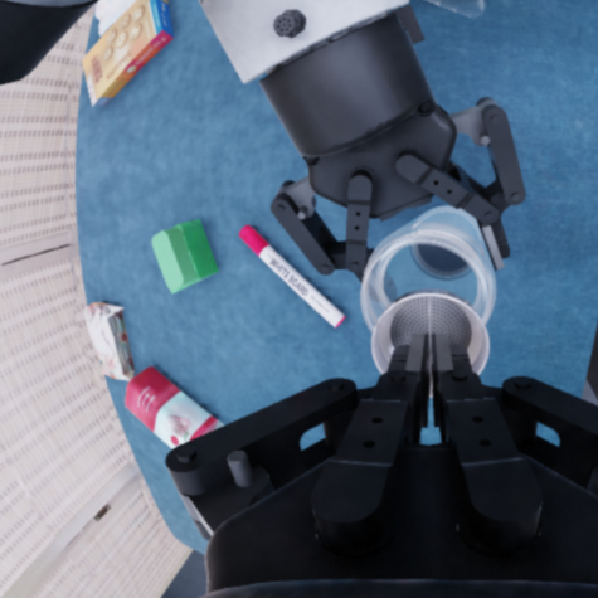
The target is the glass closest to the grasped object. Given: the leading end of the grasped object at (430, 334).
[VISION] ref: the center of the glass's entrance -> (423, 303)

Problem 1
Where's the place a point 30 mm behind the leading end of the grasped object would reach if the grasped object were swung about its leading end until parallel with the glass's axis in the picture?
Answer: (423, 363)

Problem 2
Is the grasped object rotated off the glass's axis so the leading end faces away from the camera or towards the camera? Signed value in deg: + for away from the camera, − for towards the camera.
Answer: -2

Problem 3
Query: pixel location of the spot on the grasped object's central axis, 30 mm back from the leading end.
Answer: (429, 368)

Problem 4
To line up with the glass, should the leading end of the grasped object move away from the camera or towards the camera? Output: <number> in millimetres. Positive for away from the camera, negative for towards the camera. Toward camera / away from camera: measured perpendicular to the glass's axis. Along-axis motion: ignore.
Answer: -11

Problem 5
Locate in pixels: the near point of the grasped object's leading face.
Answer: (444, 293)

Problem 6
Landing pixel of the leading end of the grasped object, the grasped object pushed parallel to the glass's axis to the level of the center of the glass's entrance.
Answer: (432, 329)

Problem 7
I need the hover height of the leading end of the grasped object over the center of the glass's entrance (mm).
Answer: 6 mm

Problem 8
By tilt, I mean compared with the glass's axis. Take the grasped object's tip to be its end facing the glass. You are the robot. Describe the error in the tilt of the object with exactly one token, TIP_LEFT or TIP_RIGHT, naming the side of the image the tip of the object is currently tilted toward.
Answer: TIP_LEFT

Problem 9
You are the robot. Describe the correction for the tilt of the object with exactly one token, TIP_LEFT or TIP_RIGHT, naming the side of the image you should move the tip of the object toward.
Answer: TIP_RIGHT
